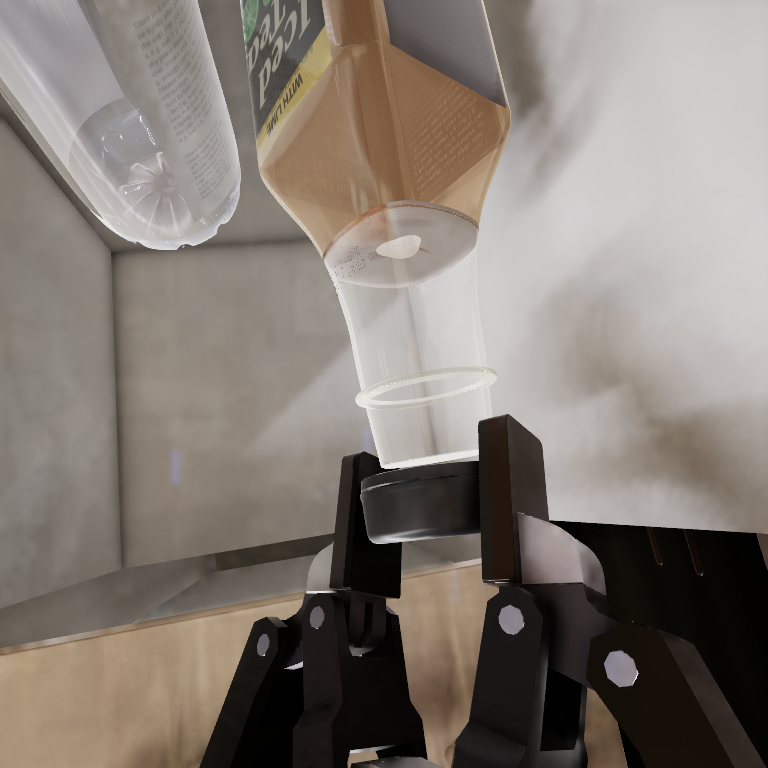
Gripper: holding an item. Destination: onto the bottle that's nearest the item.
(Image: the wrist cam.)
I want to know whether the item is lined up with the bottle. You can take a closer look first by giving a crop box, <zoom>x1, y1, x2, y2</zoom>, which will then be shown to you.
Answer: <zoom>330, 370, 570, 610</zoom>
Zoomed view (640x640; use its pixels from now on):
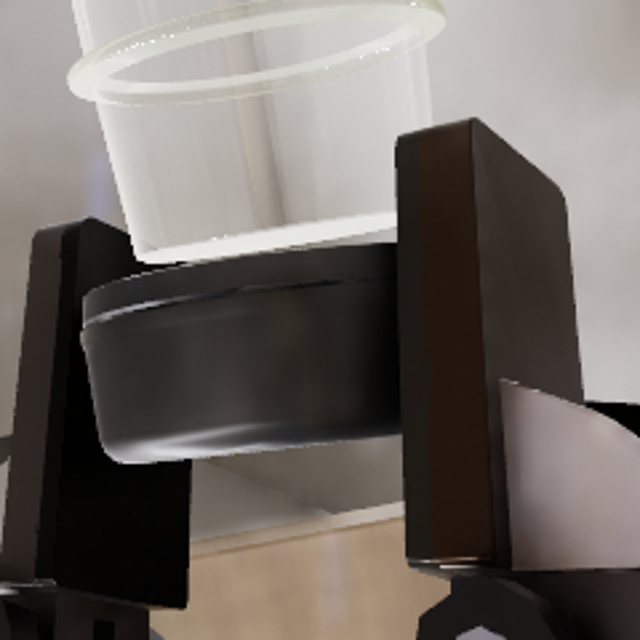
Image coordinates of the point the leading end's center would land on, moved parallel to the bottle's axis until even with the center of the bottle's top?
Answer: (271, 244)
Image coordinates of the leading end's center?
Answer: (277, 277)
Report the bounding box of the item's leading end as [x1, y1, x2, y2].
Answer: [81, 240, 476, 306]
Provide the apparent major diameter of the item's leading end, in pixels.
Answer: 398 px
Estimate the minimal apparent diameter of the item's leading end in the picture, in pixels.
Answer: 46 px
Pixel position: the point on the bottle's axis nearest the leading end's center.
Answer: (294, 273)
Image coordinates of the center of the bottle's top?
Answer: (288, 240)
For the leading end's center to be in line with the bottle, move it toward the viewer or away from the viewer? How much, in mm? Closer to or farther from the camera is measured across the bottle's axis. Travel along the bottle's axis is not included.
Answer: Can't tell exactly from this view: probably between 5.0 mm toward and 14.0 mm away. A closer look or another angle would help.
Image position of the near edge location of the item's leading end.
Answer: (271, 250)
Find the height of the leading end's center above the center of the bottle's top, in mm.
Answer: 3.3 mm
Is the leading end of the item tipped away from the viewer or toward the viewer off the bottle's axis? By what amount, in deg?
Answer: away, 5 degrees
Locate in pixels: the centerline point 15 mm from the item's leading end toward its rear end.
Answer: (297, 431)
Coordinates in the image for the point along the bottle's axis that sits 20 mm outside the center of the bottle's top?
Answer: (324, 446)
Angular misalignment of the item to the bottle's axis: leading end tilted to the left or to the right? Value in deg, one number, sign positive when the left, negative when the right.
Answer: -2
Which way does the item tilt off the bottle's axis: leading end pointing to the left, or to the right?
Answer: right
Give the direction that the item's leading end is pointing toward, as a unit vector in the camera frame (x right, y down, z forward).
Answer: [-0.10, -0.95, 0.30]
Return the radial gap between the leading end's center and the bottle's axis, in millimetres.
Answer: 2.4 mm
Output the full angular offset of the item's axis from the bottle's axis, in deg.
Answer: 5 degrees
